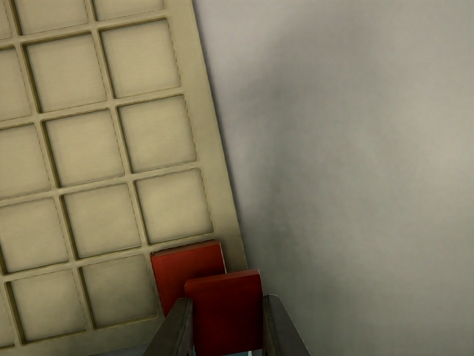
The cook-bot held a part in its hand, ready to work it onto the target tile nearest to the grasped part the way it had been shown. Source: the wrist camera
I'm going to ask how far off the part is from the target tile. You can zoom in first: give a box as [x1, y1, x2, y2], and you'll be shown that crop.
[130, 106, 380, 356]
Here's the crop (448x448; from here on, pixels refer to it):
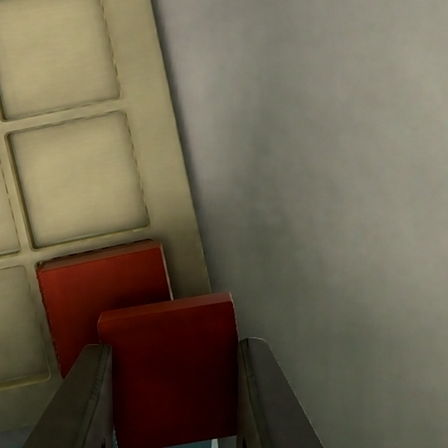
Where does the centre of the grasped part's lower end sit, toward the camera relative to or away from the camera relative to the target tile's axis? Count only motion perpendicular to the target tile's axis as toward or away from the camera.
Away
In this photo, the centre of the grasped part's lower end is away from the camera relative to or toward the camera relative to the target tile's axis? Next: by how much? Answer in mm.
Away, 4.5 mm
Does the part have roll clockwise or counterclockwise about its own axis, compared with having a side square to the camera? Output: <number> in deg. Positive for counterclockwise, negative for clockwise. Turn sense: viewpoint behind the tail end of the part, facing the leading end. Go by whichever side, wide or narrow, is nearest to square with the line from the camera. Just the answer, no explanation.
+10
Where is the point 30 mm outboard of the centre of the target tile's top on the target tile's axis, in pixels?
[87, 407]
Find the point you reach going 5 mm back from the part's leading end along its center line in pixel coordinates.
[175, 377]
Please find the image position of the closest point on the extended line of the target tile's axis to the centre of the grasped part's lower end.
[108, 333]
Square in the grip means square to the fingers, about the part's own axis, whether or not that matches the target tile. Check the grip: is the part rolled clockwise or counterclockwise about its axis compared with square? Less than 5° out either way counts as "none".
Counterclockwise
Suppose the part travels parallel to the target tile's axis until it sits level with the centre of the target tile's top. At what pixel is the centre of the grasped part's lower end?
[175, 347]
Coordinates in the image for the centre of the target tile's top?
[112, 318]
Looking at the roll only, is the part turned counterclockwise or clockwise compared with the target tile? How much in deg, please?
Clockwise, 3°
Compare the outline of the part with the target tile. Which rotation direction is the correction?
Counterclockwise
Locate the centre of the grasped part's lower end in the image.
[175, 364]
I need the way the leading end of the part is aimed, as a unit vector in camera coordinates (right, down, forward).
[-0.02, -0.04, 1.00]
